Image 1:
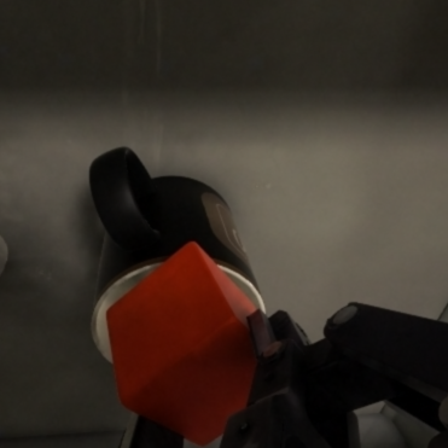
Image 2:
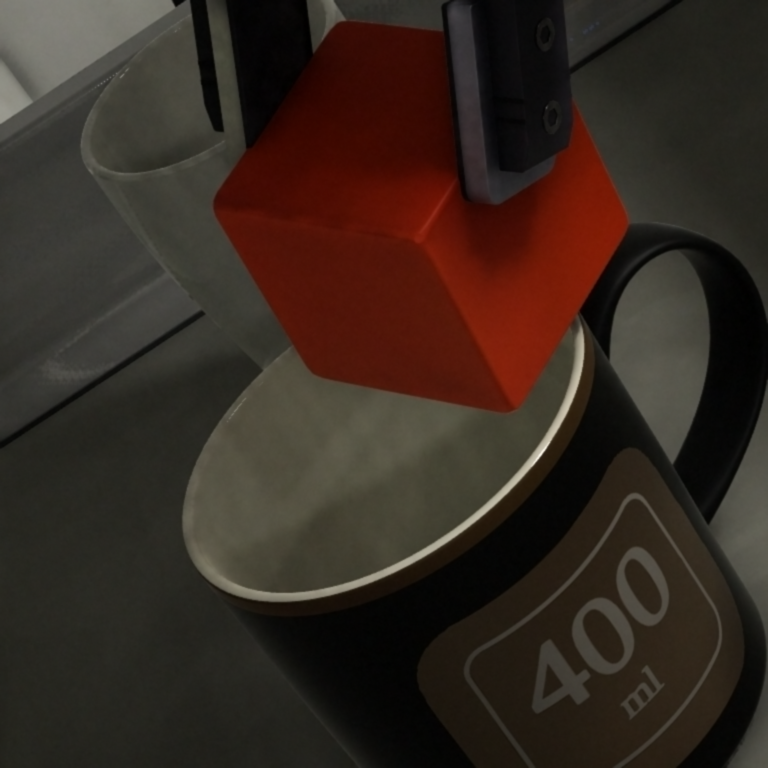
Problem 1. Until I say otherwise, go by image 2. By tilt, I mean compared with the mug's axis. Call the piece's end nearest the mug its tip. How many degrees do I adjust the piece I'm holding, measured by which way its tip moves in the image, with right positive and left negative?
3.4°

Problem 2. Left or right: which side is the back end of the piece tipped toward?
Right

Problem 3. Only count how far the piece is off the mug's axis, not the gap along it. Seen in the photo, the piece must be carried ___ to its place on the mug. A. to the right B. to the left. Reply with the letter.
B

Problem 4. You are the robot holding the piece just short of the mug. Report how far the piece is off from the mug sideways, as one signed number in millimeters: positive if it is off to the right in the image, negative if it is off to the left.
+28.8 mm

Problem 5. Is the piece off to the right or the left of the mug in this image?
The right

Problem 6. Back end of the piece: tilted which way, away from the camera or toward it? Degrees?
Toward the camera, 10.5°

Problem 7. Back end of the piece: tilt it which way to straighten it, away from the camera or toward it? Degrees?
Away from the camera, 10.5°
